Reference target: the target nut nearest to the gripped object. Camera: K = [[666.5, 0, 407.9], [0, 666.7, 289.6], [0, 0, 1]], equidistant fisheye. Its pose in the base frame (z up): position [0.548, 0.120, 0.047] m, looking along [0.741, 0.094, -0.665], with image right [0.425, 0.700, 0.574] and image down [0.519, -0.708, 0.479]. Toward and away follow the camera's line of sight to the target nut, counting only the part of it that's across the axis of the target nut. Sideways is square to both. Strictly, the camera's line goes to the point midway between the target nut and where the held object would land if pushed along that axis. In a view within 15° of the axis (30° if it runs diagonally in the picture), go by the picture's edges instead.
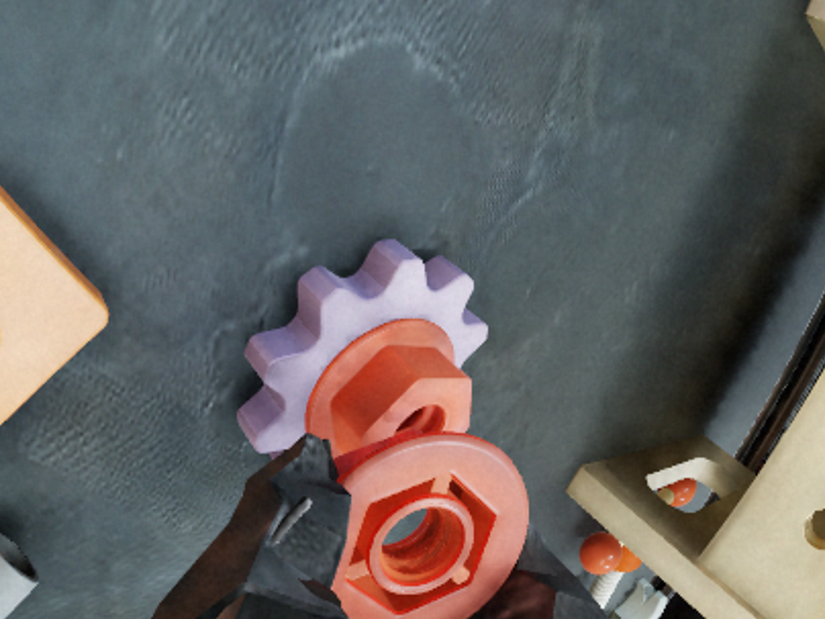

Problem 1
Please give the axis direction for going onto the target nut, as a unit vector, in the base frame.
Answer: [0.00, 0.00, -1.00]
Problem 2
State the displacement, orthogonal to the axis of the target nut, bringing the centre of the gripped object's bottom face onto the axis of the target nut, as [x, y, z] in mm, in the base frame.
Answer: [14.7, 10.5, 0.0]
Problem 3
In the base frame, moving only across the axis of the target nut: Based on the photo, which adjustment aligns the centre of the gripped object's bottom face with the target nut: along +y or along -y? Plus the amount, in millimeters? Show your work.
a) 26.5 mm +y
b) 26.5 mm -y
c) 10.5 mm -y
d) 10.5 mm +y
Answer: Move right ≈ 12.1 mm, along [0.11, 0.99, 0.00]
Move to the far side ≈ 13.4 mm, along [0.99, -0.11, 0.00]
y: 12.1 × 0.99 + 13.4 × -0.11 = 10.5 mm
Answer: d
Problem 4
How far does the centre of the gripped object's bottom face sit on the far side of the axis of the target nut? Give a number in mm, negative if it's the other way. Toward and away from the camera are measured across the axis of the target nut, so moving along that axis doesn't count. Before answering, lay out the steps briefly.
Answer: Leading end at (390, 508), target nut at (418, 433)
Gap along the axis ≈ 15.4 mm
Pushed straight on, it lands at (338, 446)
Its miss has a component of 42.8 px to the near side
Scale that way ≈ 3.2 px/mm
Offset = 42.8 / 3.2 = 13.4 mm
Answer: -13.4
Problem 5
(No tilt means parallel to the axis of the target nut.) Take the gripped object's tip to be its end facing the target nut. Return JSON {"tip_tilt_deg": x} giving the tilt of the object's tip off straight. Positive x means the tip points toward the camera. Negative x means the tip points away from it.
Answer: {"tip_tilt_deg": -24}
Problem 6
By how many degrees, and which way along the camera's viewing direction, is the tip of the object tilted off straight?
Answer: 24° away from the camera
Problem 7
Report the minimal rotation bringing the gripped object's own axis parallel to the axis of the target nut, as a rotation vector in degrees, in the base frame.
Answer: [4, 24, 0]
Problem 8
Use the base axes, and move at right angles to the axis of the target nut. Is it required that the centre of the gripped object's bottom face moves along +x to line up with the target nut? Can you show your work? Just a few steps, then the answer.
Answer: Move right ≈ 12.1 mm, along [0.11, 0.99, 0.00]
Move to the far side ≈ 13.4 mm, along [0.99, -0.11, 0.00]
x: 12.1 × 0.11 + 13.4 × 0.99 = 14.6 mm
Answer: Yes
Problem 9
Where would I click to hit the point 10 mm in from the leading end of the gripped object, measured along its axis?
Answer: (416, 540)
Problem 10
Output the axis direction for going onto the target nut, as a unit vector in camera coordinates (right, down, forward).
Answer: [-0.57, -0.48, 0.66]
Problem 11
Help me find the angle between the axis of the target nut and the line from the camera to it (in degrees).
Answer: 57°
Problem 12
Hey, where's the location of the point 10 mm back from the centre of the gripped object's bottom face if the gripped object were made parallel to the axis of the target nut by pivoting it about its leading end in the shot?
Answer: (428, 553)
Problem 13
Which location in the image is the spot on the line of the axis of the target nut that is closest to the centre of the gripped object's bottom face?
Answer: (471, 486)
